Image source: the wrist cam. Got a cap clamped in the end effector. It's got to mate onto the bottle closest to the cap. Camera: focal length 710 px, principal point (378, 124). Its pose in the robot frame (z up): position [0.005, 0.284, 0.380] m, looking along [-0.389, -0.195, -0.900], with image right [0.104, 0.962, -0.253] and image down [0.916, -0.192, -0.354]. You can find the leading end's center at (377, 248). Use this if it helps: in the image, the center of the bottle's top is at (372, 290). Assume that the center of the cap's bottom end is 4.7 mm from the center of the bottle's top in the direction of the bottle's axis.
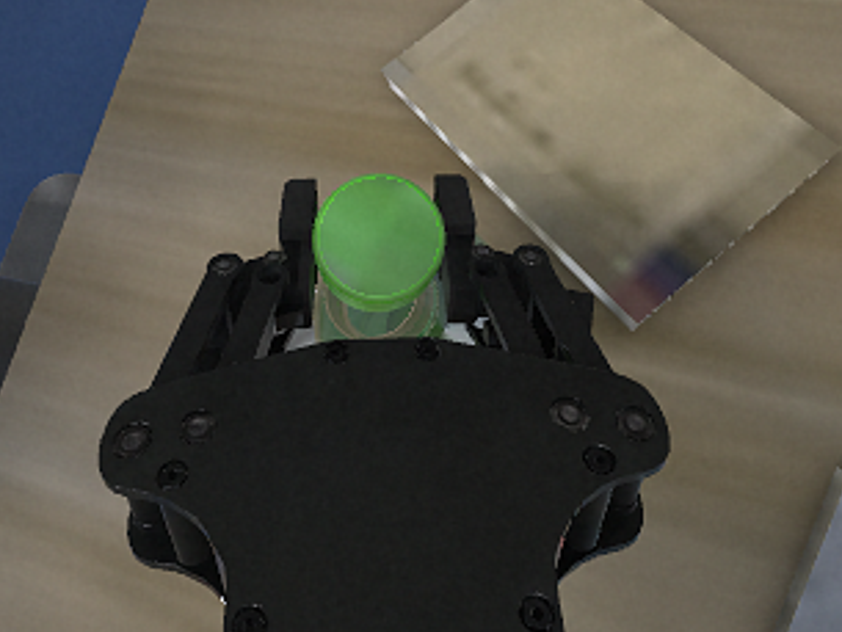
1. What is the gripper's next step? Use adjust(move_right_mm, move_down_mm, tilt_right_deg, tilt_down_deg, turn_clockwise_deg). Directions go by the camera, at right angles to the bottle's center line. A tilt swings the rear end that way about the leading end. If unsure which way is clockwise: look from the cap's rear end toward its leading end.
adjust(-2.6, 9.3, -15, -1, 0)
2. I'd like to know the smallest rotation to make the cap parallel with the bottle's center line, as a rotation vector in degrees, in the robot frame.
[14, -3, 0]
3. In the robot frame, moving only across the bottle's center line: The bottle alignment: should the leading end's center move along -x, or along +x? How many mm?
9.0 mm +x
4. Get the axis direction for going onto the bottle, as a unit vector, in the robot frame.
[0.00, 0.00, -1.00]
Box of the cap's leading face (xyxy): [316, 189, 439, 312]
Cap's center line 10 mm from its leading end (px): (377, 240)
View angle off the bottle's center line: 17 degrees
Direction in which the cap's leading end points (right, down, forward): [0.00, 0.35, 0.94]
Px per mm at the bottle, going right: 3.9
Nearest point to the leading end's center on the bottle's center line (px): (367, 288)
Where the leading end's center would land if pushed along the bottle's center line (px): (382, 252)
